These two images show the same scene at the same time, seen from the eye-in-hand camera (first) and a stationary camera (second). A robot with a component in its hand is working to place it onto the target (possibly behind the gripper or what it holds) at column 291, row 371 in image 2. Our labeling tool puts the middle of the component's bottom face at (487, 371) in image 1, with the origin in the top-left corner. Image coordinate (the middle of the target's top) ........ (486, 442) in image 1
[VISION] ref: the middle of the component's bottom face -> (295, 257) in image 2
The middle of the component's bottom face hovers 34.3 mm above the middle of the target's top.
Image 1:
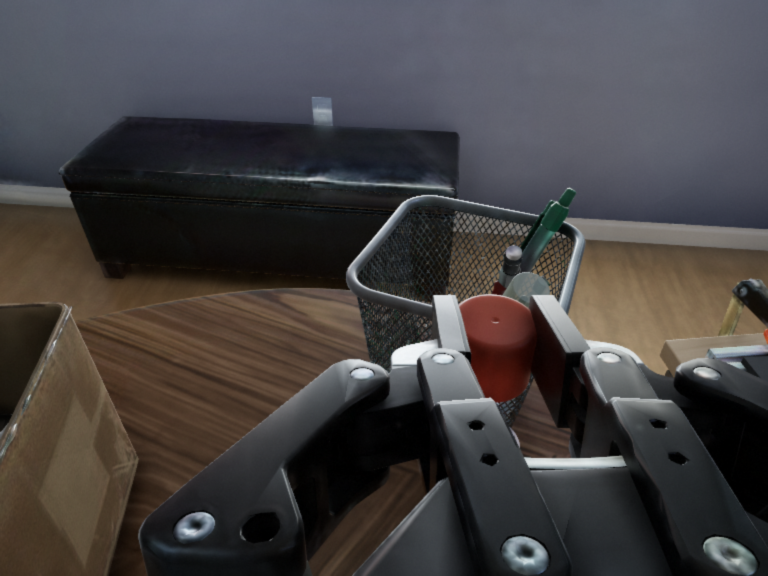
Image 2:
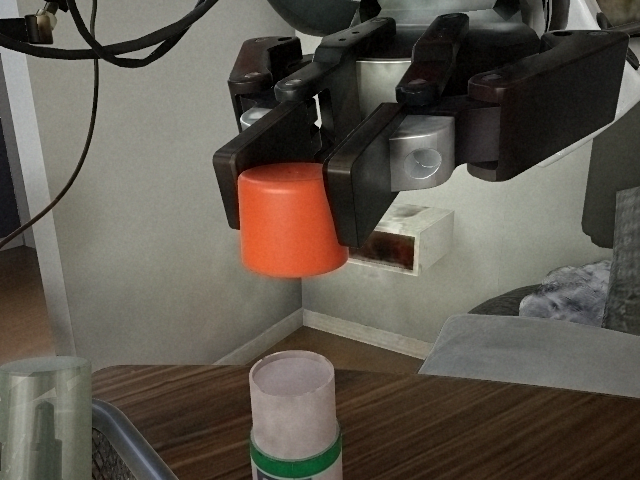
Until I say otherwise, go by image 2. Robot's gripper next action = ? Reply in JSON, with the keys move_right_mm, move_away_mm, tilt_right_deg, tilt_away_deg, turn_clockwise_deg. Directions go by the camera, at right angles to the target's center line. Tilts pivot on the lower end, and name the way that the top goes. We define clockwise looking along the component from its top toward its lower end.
{"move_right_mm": -2.6, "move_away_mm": 3.4, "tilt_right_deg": -1, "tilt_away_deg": 0, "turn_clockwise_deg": 0}
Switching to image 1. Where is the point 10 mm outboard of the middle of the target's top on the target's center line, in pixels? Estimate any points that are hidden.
(490, 424)
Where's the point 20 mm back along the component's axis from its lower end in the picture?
(494, 323)
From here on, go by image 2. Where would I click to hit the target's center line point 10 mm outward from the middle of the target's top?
(289, 339)
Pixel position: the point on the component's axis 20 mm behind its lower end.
(292, 178)
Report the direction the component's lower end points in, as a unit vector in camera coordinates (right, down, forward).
[0.02, 0.95, 0.31]
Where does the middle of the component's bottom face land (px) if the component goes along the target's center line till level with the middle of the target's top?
(301, 378)
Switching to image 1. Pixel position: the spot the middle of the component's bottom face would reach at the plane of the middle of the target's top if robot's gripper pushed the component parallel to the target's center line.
(474, 438)
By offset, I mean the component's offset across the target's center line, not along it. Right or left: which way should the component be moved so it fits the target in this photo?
right
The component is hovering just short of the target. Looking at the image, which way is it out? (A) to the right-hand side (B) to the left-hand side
B
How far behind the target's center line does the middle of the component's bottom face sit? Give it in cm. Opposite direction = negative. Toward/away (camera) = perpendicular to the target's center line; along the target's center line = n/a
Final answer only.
0.04
